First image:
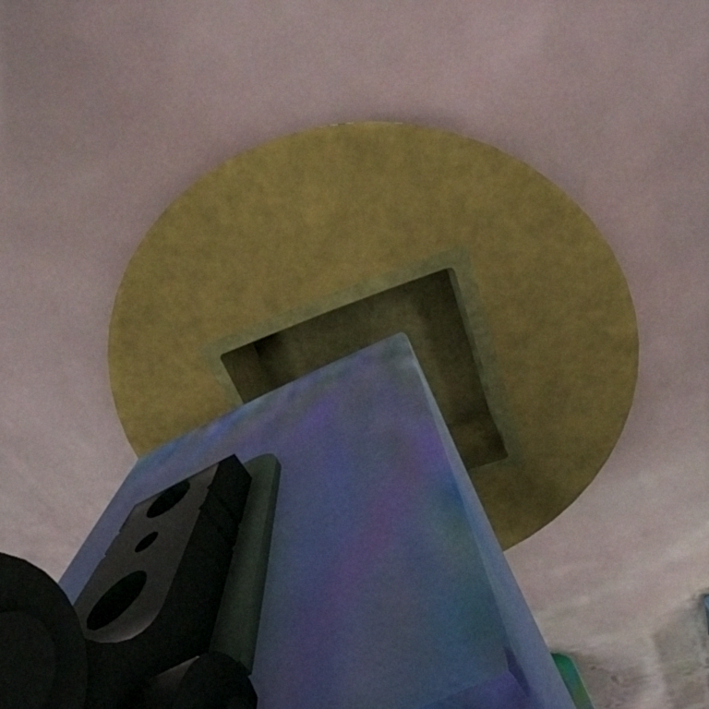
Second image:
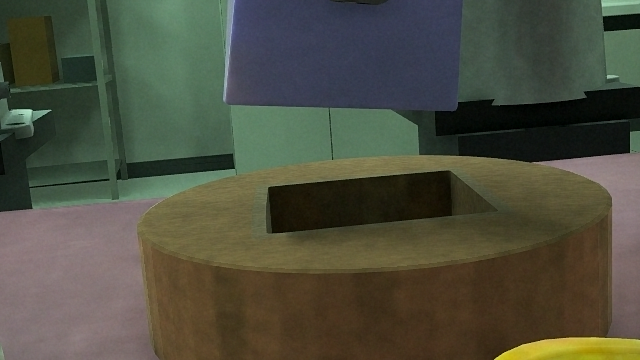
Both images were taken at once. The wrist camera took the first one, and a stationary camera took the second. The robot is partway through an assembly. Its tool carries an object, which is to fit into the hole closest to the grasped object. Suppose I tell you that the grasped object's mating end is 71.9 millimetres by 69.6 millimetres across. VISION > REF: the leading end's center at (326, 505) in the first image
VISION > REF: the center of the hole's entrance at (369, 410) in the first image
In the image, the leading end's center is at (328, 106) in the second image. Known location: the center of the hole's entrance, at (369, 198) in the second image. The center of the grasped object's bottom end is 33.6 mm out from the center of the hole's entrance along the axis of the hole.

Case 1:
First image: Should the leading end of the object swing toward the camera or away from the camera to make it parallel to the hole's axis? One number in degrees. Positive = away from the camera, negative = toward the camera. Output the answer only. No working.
-8

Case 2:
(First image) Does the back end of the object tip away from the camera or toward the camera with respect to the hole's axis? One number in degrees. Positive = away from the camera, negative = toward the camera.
-8

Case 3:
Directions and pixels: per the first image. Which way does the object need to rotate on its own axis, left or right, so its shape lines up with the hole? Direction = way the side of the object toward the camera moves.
right

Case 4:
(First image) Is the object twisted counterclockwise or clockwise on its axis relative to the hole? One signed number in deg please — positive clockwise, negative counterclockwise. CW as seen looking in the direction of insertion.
-4

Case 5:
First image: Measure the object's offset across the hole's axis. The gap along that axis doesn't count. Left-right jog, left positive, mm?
-10.7 mm

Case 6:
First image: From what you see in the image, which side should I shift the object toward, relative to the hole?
The right

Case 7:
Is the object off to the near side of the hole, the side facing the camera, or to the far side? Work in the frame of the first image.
far

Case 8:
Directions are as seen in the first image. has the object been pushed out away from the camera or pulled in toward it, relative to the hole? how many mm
pushed out away from the camera, 6.6 mm

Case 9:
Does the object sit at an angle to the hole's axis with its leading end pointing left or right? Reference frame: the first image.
left

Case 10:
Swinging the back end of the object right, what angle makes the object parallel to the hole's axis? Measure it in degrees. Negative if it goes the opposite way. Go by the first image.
-3
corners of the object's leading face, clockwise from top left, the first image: (126, 453), (403, 328), (502, 550), (266, 642)
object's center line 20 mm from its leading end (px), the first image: (324, 565)
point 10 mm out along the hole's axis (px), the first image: (369, 430)
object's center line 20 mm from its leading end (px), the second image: (330, 46)
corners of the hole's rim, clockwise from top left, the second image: (263, 186), (449, 170), (501, 212), (266, 234)
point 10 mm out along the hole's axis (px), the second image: (368, 170)
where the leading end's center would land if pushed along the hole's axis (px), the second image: (334, 202)
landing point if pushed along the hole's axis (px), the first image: (334, 426)

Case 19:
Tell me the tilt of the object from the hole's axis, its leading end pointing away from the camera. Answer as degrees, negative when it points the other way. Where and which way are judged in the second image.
-6
